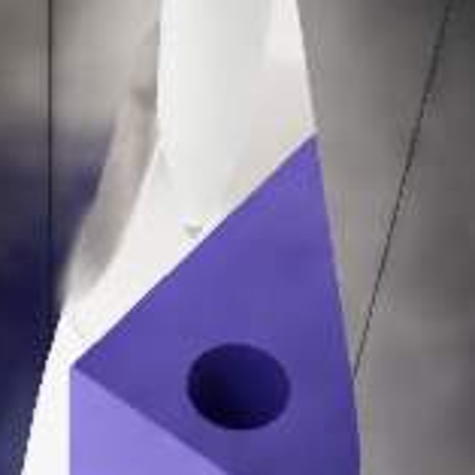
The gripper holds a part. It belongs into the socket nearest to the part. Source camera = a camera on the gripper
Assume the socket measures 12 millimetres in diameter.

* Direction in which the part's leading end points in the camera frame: [-0.06, 0.69, 0.72]
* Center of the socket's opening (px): (238, 386)
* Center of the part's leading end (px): (192, 237)
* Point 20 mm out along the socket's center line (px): (255, 275)
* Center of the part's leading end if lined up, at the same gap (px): (249, 310)
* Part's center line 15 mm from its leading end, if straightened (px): (201, 143)

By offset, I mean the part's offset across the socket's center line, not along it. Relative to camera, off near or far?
Far

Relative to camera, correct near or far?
Near
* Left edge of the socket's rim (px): (186, 379)
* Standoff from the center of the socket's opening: 13.9 mm

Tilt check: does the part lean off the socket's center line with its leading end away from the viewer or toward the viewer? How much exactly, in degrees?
0°
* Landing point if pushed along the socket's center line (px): (184, 314)
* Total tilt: 0°
